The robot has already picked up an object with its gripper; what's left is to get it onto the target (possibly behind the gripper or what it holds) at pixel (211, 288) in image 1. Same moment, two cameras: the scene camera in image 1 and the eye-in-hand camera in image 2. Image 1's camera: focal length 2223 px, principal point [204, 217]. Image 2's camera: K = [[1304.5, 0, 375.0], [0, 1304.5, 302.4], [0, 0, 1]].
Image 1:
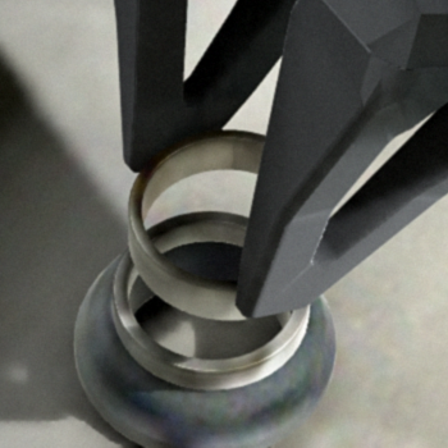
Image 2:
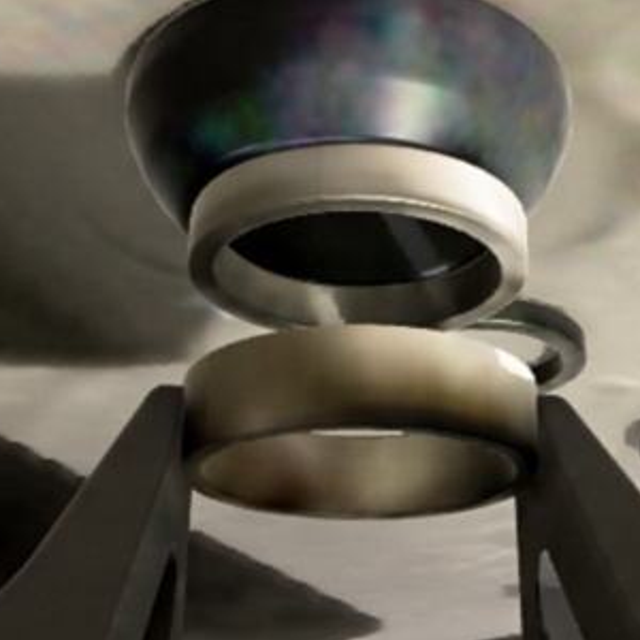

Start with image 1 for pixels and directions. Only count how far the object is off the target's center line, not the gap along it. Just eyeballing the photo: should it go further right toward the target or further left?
It should go further left.

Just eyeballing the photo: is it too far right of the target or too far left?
It's too far right.

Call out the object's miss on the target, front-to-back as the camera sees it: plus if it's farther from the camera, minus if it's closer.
+1.4 mm

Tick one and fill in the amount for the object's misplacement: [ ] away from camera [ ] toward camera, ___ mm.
Away from camera, 1.4 mm

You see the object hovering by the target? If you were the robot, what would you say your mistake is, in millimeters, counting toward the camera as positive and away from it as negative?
-1.4 mm
